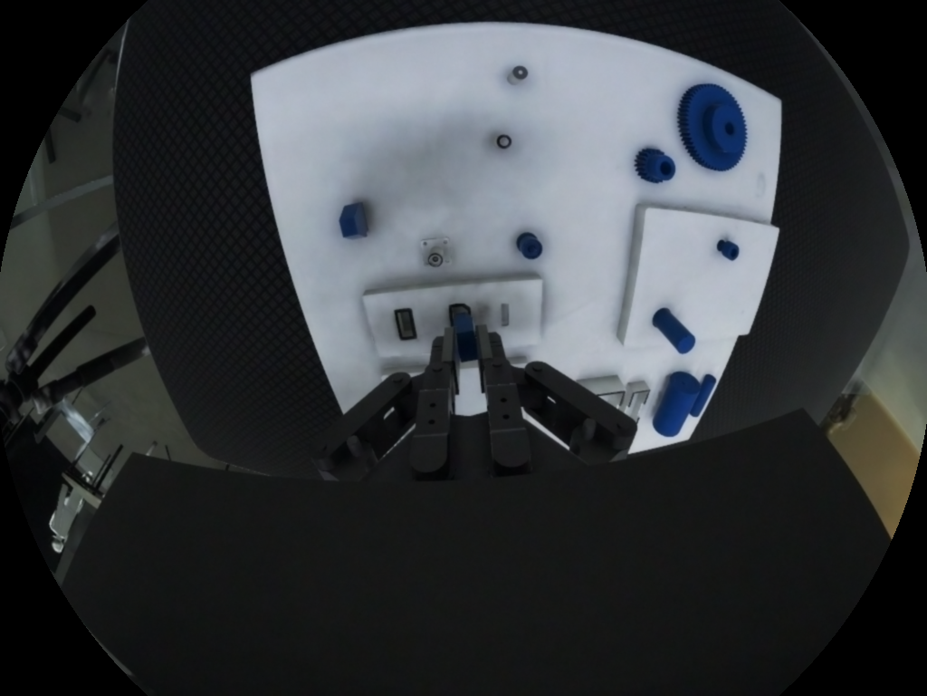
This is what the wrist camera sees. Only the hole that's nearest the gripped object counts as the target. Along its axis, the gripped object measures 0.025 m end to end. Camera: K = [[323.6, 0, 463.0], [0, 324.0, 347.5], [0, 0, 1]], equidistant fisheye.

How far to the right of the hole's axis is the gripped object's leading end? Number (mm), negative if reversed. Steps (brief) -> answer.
Leading end at (465, 324), hole at (460, 319)
Gap along the axis ≈ 6.1 mm
Pushed straight in, it lands at (465, 319)
Its miss has a component of 4.5 px right
Scale that way ≈ 1.53 px/mm
Offset = 4.5 / 1.53 = 2.9 mm
Final answer: +2.9

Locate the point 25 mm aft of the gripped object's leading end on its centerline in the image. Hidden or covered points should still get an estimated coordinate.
(467, 346)

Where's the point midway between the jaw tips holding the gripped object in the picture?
(467, 345)

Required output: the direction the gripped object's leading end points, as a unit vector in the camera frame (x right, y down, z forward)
[-0.03, -0.58, 0.81]

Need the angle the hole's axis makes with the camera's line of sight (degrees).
30 deg
